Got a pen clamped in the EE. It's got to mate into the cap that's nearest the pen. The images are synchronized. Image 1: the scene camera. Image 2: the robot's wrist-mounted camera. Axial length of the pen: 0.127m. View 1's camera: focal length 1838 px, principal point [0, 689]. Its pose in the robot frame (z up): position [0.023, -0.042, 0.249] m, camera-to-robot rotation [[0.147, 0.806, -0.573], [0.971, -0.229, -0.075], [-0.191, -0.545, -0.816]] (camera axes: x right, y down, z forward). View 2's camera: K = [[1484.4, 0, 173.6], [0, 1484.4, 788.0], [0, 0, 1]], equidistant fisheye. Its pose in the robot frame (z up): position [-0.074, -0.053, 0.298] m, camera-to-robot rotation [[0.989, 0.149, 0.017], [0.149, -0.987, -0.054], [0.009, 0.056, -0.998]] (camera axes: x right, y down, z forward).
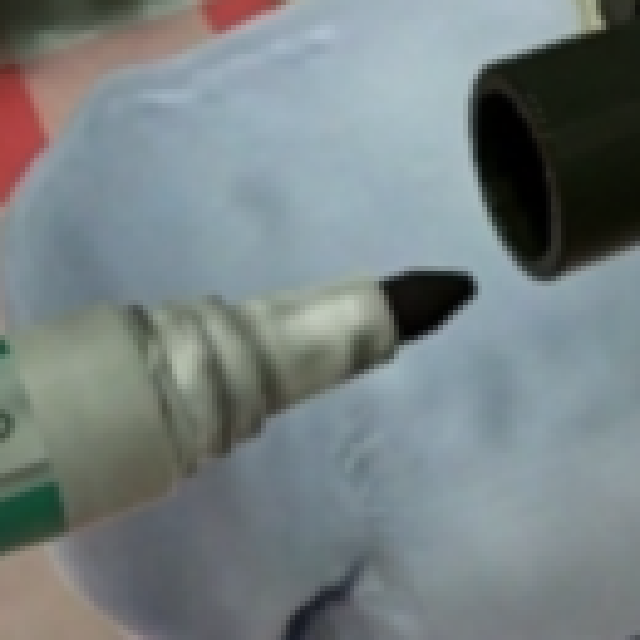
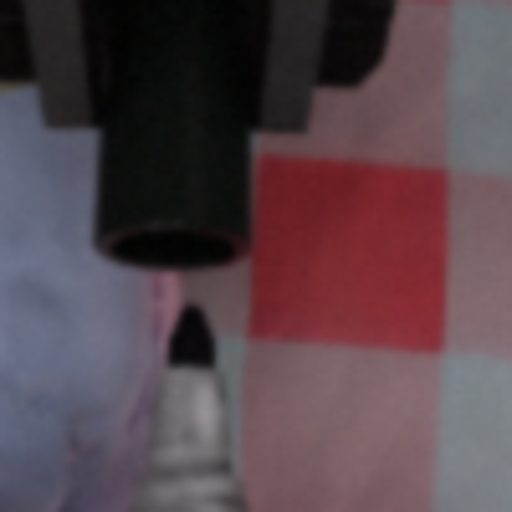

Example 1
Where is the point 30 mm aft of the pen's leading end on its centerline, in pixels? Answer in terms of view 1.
[101, 413]

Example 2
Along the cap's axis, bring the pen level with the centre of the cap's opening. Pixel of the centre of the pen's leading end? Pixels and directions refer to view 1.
[522, 265]

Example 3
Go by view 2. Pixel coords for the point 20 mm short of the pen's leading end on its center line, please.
[189, 490]

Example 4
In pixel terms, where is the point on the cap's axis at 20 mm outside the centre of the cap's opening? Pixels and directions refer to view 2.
[170, 440]

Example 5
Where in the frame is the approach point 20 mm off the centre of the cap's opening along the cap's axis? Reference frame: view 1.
[258, 268]

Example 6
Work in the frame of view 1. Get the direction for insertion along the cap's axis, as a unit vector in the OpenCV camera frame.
[0.94, -0.34, 0.00]

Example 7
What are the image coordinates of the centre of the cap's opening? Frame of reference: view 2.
[173, 249]

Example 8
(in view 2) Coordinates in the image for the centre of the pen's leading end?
[192, 305]

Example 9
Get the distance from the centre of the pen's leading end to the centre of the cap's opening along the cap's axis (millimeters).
4.0 mm

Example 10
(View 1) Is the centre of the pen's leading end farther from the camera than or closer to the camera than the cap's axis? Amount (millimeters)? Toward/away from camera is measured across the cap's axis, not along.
Farther, 3.8 mm

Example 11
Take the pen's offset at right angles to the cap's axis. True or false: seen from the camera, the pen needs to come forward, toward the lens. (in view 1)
True

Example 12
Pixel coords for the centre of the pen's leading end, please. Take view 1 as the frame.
[472, 283]

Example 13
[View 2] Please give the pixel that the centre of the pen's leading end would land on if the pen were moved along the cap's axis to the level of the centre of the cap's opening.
[192, 269]

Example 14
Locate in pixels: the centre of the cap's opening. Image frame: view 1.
[513, 176]
